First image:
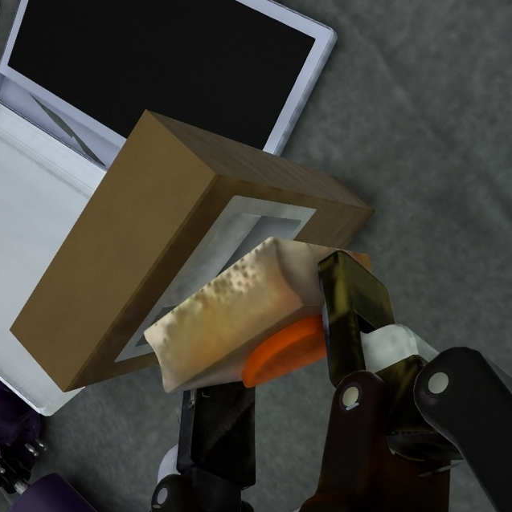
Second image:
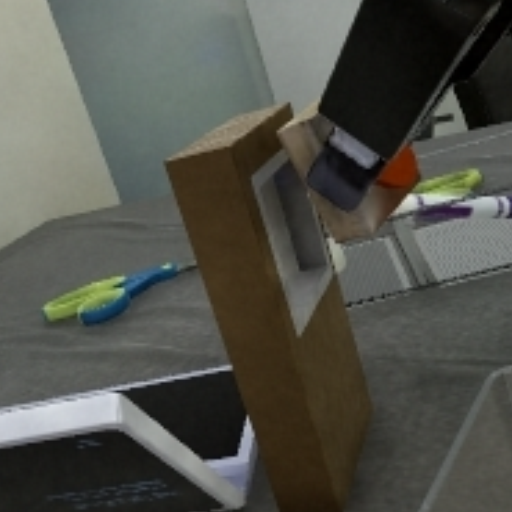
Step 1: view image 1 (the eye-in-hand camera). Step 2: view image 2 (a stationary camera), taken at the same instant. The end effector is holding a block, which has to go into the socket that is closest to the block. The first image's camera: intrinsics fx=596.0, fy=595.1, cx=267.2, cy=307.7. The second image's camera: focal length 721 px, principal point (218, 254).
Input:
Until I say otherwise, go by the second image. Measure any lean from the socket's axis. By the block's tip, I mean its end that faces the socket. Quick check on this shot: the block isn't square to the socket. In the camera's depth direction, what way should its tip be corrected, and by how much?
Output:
Toward the camera, 20.7°

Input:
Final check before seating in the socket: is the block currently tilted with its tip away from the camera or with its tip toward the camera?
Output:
It is tilted with its tip 20.7° away from the camera.

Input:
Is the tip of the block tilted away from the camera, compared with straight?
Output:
Yes

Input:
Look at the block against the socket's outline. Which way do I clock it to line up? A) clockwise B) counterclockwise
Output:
A

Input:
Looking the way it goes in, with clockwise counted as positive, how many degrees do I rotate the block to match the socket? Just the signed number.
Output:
+5.4

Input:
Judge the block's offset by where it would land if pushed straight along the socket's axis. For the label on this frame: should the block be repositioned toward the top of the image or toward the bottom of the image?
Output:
Bottom

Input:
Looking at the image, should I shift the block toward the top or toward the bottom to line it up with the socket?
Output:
Shift it toward the bottom of the image.

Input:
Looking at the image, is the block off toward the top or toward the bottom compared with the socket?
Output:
It's off toward the top of the image.

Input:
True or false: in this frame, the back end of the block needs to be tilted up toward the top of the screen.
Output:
False

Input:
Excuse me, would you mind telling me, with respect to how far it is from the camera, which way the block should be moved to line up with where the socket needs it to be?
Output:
Nearer the camera

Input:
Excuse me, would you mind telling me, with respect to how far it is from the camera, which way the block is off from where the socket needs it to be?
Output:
Too far from the camera
